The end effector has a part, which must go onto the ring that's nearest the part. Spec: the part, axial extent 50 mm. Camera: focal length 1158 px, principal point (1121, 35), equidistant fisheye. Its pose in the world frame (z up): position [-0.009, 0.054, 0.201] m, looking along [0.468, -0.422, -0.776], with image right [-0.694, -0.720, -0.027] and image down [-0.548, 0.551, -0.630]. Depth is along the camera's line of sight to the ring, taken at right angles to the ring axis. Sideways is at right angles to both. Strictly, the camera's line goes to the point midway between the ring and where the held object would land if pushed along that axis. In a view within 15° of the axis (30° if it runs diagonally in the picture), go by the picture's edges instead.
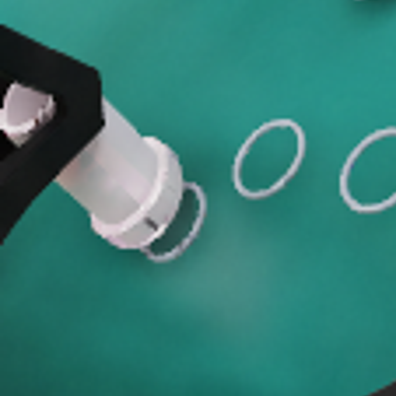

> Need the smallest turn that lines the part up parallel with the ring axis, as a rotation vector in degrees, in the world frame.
[1, 0, 0]
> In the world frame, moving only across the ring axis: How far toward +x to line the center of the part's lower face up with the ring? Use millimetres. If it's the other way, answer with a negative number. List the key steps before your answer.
Move toward the bottom of the picture ≈ -1.2 mm, along [-0.40, 0.92, 0.00]
Move further from the camera ≈ -9.0 mm, along [0.92, 0.40, 0.00]
x: -1.2 × -0.4 + -9.0 × 0.92 = -7.8 mm
Final answer: -7.8
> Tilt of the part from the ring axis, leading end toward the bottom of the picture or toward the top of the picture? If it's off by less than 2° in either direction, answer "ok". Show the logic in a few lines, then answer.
Leading end at (149, 205)
50 mm back along its center line: (32, 92)
If it were straight, that would be at (34, 90)
The difference has a component of 2.7 px toward the bottom of the picture
At about 3.97 px/mm, that's 2.7 / 3.97 = 0.7 mm
Its top leans asin(0.7 / 50) = 1° that way, so its leading end points toward the top of the picture
Final answer: ok
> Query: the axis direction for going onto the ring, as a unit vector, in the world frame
[0.00, 0.00, -1.00]
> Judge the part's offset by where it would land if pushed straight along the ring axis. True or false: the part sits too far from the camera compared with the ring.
True
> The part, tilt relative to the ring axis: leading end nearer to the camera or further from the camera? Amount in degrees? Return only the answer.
0°
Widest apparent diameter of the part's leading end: 96 px
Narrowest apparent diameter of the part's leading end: 54 px
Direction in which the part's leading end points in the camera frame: [0.04, 0.62, 0.78]
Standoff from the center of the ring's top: 2.1 mm
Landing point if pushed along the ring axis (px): (154, 210)
